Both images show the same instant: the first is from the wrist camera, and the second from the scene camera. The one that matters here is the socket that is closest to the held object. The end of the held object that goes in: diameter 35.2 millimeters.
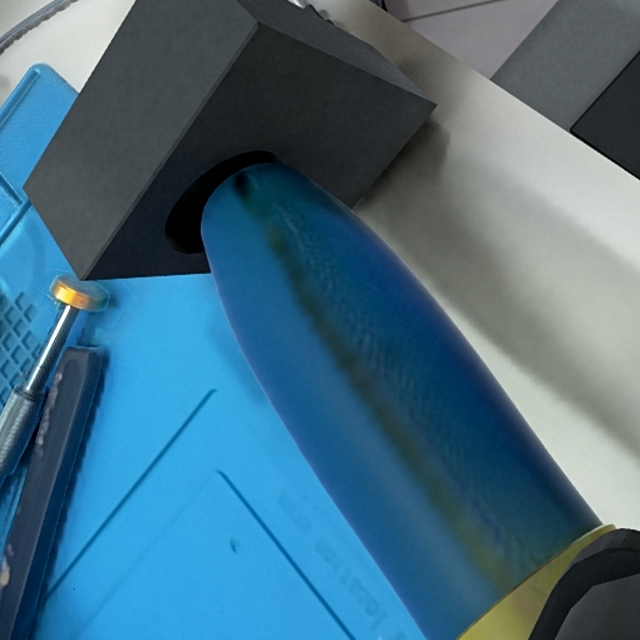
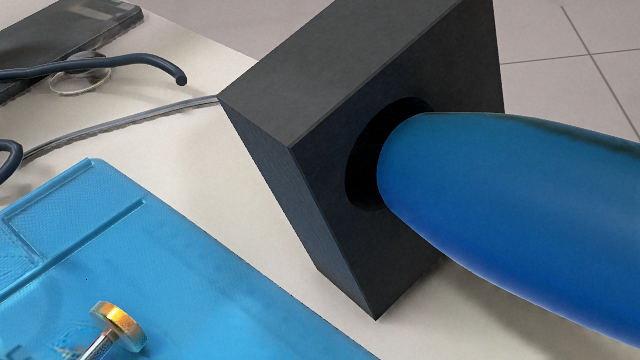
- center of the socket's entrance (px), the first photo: (227, 204)
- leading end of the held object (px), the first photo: (251, 204)
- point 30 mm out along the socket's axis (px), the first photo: (295, 289)
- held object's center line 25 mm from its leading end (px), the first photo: (296, 269)
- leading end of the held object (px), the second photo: (411, 162)
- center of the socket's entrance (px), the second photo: (392, 156)
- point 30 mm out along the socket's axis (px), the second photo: (475, 207)
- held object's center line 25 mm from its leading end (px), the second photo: (479, 187)
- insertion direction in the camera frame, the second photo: [-0.63, -0.46, 0.63]
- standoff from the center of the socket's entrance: 3.4 mm
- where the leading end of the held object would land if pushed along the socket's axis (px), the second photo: (403, 157)
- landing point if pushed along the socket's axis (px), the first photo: (244, 195)
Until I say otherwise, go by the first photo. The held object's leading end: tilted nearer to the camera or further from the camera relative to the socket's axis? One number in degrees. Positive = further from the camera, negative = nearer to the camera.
+13
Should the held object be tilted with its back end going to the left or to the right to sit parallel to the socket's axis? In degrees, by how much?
3 degrees right
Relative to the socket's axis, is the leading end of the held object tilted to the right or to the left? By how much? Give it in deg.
3 degrees right
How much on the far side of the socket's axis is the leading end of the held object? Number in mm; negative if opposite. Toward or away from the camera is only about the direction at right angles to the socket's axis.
+1.8
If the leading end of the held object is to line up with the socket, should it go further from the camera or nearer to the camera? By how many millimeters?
1.8 mm nearer
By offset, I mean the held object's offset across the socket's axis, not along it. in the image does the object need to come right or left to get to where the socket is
left
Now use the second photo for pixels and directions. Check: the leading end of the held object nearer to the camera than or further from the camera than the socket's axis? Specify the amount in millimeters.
4.8 mm further
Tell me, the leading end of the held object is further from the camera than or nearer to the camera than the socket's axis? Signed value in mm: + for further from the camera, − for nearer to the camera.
+4.8
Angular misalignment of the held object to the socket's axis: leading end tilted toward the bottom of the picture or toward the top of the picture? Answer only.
down
